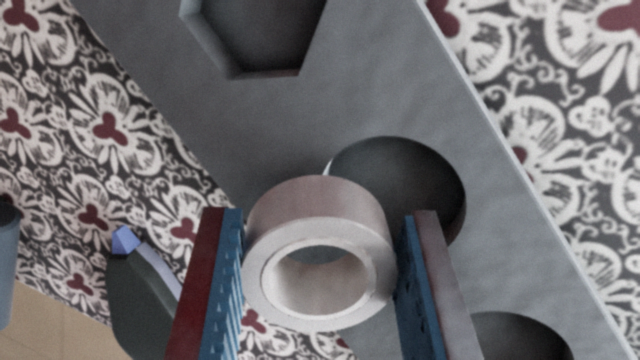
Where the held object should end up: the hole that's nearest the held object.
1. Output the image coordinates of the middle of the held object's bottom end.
[316, 233]
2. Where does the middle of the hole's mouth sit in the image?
[388, 205]
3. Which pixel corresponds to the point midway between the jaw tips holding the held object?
[318, 239]
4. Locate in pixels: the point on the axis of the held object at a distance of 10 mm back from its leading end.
[318, 257]
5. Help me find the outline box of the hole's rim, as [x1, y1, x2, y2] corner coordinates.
[318, 136, 466, 264]
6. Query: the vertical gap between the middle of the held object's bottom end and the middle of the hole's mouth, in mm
13.9
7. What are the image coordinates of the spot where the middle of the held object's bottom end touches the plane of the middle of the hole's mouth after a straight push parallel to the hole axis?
[329, 208]
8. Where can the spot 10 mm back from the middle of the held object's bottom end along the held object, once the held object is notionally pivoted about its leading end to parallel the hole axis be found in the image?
[306, 253]
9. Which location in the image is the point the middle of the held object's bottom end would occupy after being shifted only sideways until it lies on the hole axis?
[382, 230]
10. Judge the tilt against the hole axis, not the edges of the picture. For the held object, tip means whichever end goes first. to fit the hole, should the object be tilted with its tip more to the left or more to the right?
right
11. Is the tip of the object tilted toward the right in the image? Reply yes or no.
no
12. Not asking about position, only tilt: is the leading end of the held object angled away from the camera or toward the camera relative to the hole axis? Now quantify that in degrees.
1 degree toward
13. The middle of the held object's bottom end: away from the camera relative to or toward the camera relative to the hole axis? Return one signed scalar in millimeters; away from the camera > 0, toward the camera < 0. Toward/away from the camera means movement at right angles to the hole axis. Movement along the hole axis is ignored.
9.2
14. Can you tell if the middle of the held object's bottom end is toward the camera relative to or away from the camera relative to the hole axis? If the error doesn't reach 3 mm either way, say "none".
Away
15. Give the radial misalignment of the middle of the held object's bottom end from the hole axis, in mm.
18.8
